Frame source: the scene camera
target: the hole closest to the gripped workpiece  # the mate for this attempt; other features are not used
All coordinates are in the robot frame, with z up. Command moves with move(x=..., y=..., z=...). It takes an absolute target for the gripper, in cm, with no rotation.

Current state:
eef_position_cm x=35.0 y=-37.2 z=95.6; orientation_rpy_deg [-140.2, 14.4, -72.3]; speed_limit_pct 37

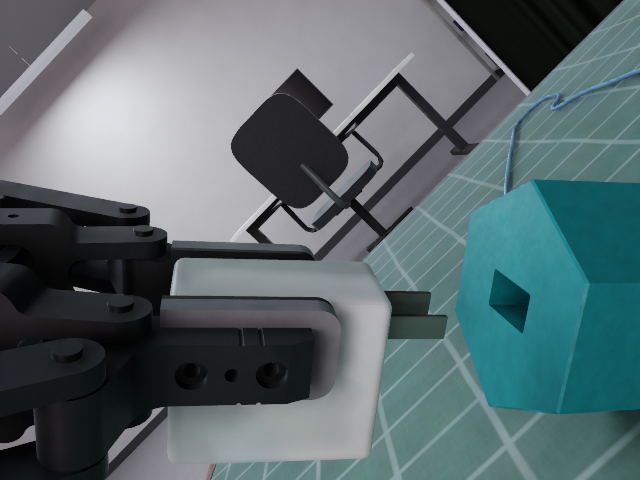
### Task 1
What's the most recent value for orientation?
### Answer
[-140.2, 14.4, -72.3]
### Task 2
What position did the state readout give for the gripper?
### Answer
x=35.0 y=-37.2 z=95.6
